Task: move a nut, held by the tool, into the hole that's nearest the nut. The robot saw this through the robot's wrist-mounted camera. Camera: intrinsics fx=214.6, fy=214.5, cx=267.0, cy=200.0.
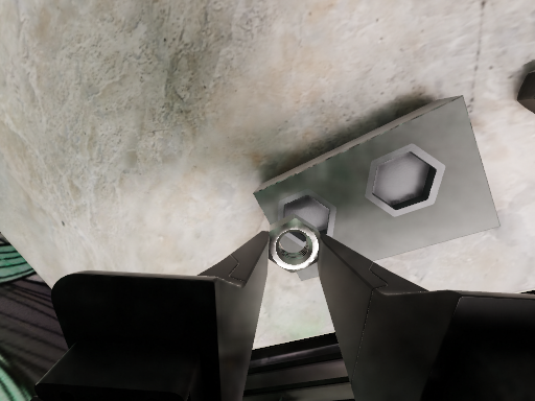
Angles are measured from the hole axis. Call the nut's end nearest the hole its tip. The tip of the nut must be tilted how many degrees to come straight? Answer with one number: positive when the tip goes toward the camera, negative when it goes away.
+12°

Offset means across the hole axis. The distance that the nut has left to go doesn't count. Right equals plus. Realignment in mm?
5 mm

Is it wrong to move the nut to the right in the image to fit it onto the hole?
No

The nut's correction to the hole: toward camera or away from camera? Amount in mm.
Toward camera, 1 mm.

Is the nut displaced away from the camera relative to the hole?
Yes

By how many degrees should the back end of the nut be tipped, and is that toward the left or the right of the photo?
9°, toward the left.
